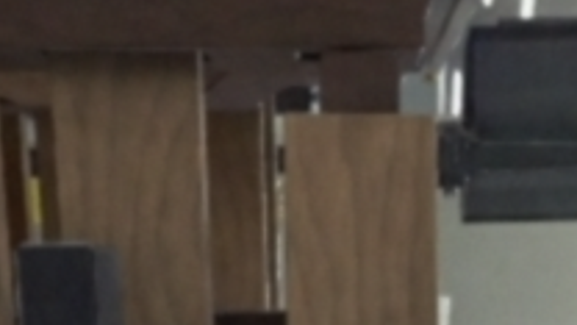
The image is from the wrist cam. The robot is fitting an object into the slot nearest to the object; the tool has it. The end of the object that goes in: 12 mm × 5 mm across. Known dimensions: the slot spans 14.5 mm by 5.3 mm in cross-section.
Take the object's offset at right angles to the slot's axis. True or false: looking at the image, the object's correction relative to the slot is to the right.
False
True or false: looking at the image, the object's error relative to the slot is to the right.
True
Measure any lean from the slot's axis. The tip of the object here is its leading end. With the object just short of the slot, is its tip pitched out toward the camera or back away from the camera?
Back away from the camera
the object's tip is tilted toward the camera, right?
no
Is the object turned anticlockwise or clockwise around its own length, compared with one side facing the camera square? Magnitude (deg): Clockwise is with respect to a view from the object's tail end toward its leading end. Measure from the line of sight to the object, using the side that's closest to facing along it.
clockwise, 1 deg
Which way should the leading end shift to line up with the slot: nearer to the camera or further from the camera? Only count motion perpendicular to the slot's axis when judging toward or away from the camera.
further
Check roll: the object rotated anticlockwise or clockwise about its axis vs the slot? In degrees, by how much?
0 deg
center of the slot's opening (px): [346, 57]
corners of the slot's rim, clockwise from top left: [298, 53], [394, 53], [391, 61], [299, 60]
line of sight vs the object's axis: 68 deg
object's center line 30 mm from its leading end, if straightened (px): [361, 258]
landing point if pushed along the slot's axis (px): [358, 49]
